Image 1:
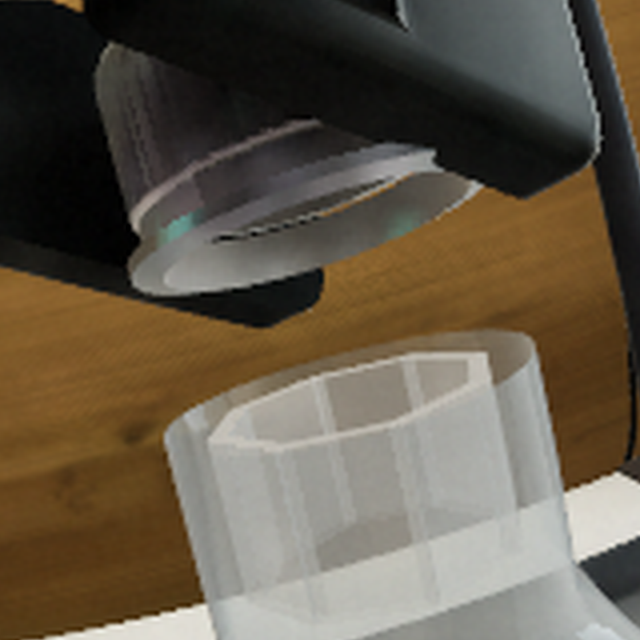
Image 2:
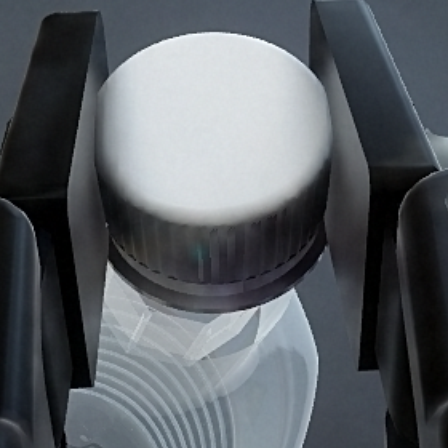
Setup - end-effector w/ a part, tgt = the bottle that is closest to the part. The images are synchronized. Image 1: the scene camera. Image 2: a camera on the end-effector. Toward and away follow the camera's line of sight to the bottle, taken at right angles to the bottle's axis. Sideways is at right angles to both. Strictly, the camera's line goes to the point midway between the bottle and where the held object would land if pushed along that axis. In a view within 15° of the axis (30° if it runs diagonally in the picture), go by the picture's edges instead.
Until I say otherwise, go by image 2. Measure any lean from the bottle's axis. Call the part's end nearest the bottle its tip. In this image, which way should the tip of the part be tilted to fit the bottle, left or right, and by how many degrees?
Left, 16 degrees
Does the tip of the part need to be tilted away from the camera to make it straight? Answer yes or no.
yes
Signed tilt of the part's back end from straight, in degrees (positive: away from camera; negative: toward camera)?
+3°
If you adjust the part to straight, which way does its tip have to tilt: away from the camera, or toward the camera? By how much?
Away from the camera, 3 degrees
